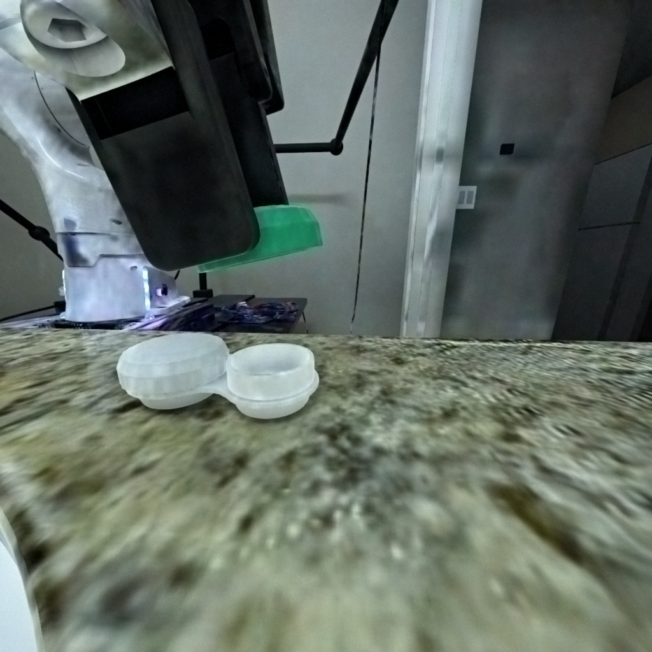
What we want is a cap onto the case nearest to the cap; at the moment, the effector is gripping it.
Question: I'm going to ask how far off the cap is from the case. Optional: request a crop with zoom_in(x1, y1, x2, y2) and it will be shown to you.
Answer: zoom_in(110, 180, 390, 460)
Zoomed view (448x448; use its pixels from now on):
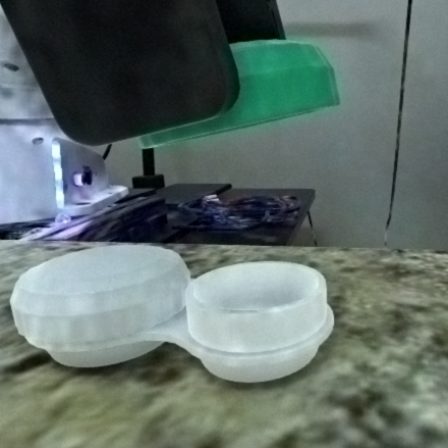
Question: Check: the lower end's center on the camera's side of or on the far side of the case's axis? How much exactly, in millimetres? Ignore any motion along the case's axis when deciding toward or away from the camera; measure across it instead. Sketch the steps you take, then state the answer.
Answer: Lower end at (245, 126), case at (257, 282)
Gap along the axis ≈ 29.8 mm
Pushed straight on, it lands at (255, 296)
Its miss has a component of 13.2 px towards the camera
Scale that way ≈ 2.03 px/mm
Offset = 13.2 / 2.03 = 6.5 mm
=> Camera's side, 6.5 mm
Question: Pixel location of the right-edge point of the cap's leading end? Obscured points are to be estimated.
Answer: (339, 105)
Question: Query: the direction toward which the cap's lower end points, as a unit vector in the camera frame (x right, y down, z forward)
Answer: [0.21, 0.94, 0.29]
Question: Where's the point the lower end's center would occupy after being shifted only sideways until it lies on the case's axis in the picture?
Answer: (249, 126)
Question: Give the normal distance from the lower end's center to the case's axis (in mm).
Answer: 6.6 mm
